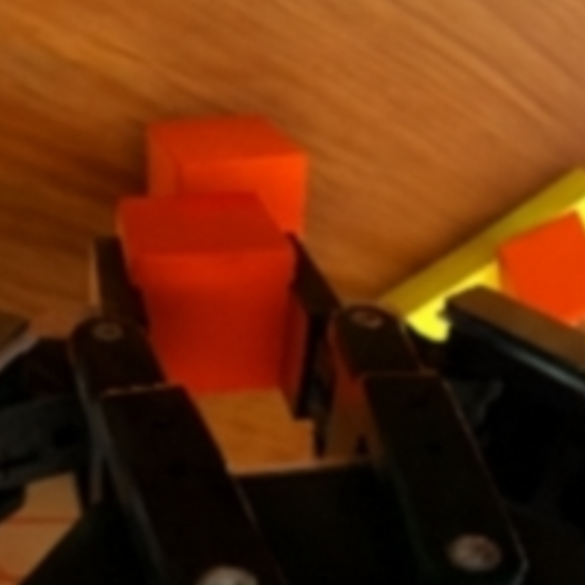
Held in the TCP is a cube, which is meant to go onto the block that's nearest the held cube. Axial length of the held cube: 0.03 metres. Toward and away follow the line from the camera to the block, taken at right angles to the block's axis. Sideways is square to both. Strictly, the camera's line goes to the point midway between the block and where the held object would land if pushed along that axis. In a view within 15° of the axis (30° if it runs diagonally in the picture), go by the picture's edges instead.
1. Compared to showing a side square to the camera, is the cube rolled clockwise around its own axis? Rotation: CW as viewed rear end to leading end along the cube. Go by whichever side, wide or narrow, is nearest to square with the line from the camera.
Yes
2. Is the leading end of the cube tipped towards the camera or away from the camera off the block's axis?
Away
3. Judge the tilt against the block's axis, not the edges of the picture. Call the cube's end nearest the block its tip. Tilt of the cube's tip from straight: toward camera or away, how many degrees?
Away, 5°
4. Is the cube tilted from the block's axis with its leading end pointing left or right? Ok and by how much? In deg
4 degrees right
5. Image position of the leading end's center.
(186, 258)
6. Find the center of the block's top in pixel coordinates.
(243, 224)
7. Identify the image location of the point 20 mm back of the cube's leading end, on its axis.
(202, 301)
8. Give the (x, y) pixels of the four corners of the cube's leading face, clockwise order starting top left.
(115, 196), (257, 189), (251, 314), (117, 322)
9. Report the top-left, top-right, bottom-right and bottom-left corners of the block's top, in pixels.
(178, 165), (308, 152), (300, 278), (177, 294)
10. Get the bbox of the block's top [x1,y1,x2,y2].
[177, 152, 308, 294]
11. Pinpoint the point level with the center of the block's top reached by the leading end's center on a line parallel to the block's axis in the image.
(183, 251)
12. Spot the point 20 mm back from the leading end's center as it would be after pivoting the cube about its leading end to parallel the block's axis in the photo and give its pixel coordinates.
(214, 304)
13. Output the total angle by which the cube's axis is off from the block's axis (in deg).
7
